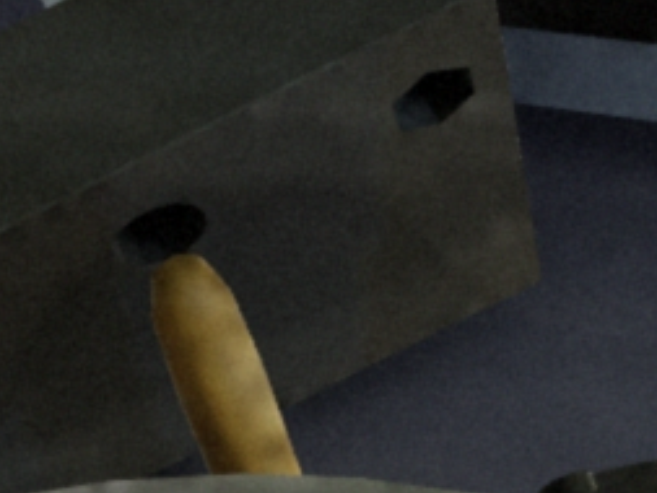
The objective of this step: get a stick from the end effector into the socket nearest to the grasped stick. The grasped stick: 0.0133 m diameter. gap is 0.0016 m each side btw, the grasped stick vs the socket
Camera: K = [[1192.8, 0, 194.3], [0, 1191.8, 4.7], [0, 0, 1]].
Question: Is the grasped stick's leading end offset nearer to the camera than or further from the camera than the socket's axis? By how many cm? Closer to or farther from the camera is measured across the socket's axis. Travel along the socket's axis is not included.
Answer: 0.27 cm nearer
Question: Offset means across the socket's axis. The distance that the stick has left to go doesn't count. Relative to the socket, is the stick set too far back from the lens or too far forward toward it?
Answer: Too far forward toward the lens, 2.7 mm.
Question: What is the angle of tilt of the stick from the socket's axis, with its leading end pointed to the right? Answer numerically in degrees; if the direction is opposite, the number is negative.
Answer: 0.6
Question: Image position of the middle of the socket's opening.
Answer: (160, 235)
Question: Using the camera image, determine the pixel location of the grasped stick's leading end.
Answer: (173, 261)
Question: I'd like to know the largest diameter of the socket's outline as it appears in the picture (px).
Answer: 101
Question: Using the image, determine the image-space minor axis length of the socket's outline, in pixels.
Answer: 52
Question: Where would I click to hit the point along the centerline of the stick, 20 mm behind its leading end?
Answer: (216, 371)
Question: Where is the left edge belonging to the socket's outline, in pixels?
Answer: (113, 254)
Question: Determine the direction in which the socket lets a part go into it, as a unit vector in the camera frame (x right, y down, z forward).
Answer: [-0.34, -0.68, 0.65]
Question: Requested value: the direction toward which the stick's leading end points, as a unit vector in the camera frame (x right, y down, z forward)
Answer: [-0.33, -0.68, 0.66]
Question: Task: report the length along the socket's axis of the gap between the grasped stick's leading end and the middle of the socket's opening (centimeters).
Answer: 0.70
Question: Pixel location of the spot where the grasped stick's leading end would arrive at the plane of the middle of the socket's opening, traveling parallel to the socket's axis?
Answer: (159, 226)
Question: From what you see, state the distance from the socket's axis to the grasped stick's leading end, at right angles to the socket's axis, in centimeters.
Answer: 0.27
